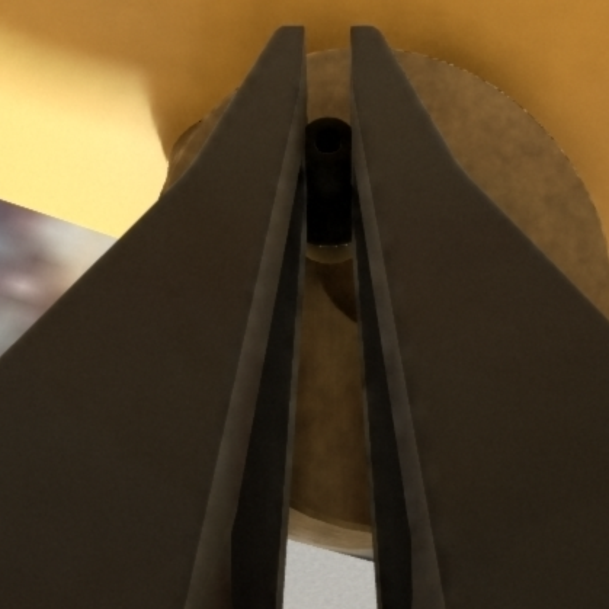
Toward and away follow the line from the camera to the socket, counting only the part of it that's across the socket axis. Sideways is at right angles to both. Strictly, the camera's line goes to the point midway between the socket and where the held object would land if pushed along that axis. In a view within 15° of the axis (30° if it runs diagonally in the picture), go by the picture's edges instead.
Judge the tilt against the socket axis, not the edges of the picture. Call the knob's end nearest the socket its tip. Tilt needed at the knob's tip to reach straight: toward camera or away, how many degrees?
Away, 2°
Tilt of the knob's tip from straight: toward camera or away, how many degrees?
Toward, 2°
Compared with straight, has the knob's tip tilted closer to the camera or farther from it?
Closer to the camera.
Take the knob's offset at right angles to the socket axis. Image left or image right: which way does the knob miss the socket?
Image left
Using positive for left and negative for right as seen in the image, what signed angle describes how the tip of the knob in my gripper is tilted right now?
-12°
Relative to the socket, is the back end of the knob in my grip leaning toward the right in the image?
No
